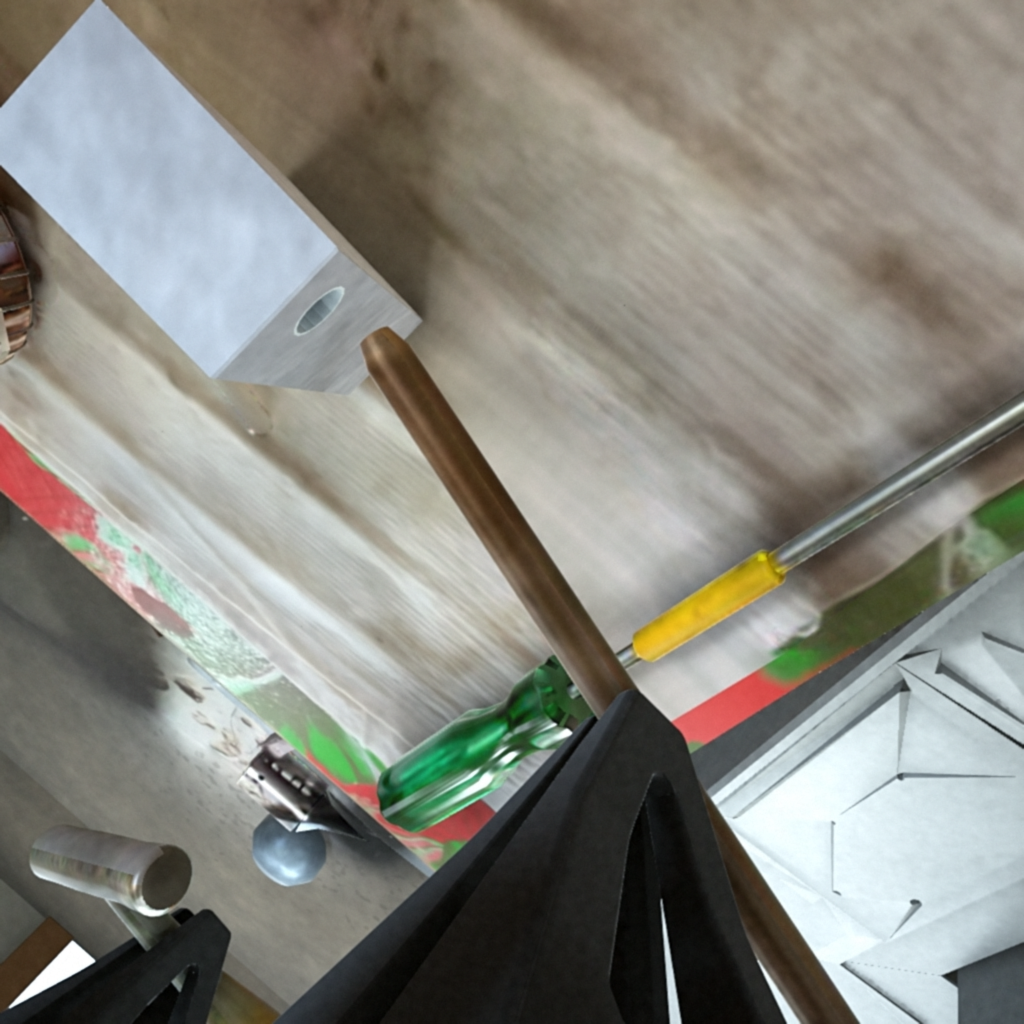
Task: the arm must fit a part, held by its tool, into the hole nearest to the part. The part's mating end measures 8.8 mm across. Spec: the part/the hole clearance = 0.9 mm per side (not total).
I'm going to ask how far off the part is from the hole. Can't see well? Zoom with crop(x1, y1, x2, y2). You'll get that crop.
crop(220, 120, 580, 480)
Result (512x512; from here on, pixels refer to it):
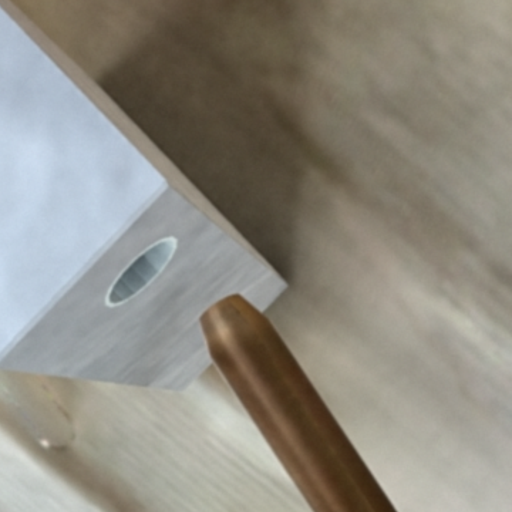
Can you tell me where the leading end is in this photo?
(220, 308)
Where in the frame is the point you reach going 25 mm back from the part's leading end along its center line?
(330, 476)
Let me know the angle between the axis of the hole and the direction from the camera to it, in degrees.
74°
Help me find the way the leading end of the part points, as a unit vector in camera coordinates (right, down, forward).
[-0.55, -0.83, 0.00]
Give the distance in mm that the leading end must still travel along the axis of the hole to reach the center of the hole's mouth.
9 mm
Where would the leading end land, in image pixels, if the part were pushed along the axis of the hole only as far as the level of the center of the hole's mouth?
(167, 253)
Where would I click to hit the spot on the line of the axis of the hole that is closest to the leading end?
(195, 327)
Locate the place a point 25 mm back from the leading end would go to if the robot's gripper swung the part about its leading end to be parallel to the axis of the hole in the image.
(359, 453)
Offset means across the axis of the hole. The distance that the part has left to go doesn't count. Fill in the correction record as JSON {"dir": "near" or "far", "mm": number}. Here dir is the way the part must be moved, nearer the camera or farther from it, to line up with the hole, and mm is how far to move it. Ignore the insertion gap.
{"dir": "near", "mm": 2}
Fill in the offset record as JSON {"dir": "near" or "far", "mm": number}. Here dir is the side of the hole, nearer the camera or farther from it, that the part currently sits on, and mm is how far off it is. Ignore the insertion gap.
{"dir": "far", "mm": 2}
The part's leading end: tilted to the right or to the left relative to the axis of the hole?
right
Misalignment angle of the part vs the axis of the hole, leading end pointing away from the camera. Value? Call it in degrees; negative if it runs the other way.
+4
